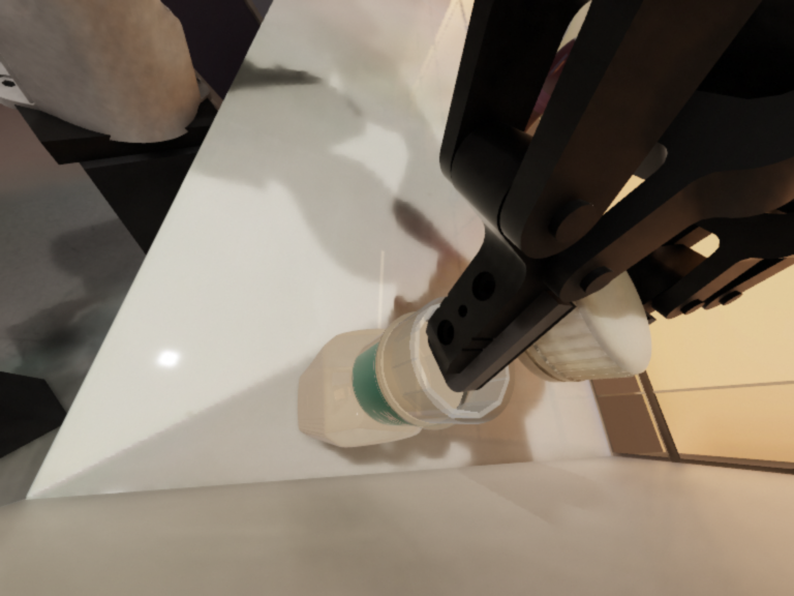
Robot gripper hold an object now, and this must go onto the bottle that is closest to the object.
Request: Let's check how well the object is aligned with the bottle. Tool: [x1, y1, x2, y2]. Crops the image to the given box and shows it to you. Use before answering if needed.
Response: [320, 160, 650, 490]
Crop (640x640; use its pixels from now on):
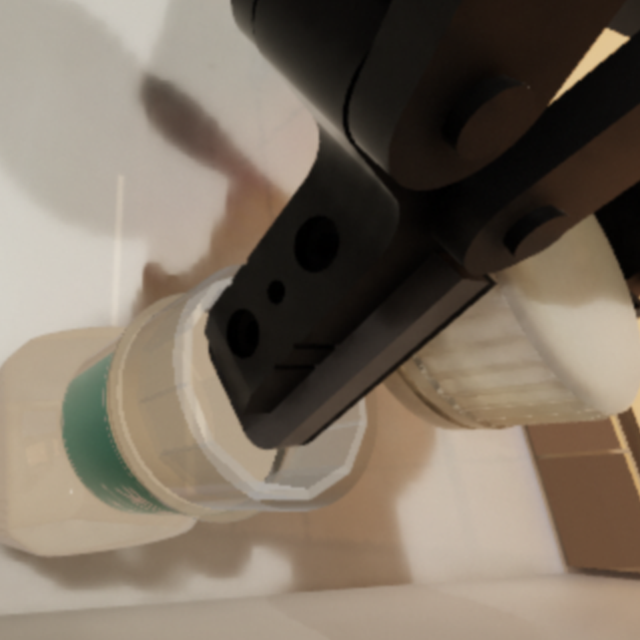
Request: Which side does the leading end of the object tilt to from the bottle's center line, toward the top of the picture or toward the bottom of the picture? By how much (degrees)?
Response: Up, 6°
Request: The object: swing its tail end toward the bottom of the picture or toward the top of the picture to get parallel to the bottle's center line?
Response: Up
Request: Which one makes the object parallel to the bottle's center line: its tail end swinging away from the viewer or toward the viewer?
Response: Toward
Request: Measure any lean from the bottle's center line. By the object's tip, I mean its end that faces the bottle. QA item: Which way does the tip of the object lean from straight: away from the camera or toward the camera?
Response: The tip leans 5° toward the camera.
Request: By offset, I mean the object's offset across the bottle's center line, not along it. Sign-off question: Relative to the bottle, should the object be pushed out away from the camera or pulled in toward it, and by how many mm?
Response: In toward the camera, 21.8 mm
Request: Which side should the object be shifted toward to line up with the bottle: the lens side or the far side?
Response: the lens side
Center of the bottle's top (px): [280, 375]
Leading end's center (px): [422, 295]
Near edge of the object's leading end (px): [347, 321]
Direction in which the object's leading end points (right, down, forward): [-0.52, 0.31, 0.80]
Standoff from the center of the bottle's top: 13.6 mm
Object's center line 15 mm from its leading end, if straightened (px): [519, 257]
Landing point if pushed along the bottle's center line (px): [357, 321]
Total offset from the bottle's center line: 22.2 mm
